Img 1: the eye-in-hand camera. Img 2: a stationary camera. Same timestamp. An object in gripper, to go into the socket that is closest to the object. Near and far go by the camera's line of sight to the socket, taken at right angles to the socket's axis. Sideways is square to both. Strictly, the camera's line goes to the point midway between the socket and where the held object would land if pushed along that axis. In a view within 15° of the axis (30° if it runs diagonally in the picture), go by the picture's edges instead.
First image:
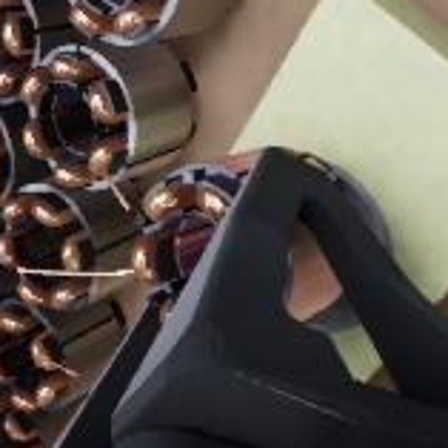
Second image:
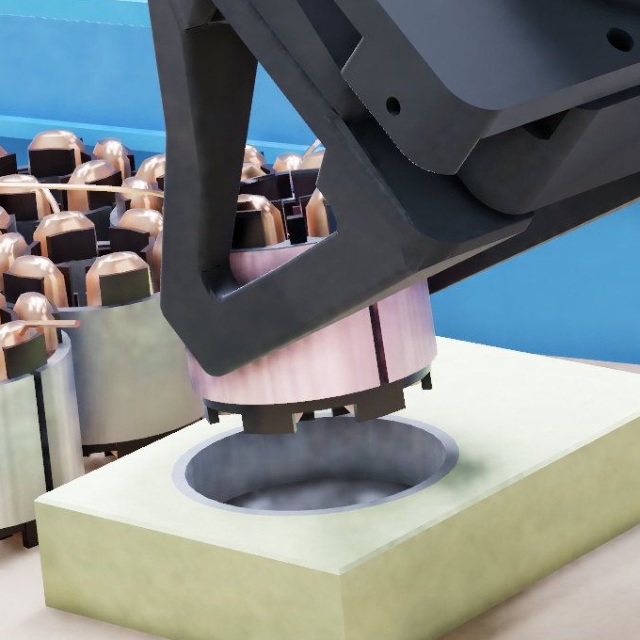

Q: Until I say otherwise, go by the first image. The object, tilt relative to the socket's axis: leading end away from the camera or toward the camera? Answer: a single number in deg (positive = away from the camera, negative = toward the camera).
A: -1

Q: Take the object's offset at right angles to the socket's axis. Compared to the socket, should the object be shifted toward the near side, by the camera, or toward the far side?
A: Toward the far side, 4.8 mm.
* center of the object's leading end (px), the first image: (293, 227)
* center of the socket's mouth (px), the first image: (307, 246)
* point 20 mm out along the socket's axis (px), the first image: (262, 277)
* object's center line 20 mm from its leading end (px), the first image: (238, 249)
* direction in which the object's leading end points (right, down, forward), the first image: [0.64, -0.15, 0.75]
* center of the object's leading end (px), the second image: (319, 400)
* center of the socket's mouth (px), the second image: (315, 462)
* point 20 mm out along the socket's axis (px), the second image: (303, 335)
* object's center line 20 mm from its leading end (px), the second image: (299, 272)
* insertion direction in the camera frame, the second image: [0.09, 0.95, 0.29]
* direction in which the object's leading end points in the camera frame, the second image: [0.15, 0.97, 0.20]
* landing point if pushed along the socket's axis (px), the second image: (323, 445)
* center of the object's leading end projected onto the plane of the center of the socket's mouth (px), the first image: (309, 217)

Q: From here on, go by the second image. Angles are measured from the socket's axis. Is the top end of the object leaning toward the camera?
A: No
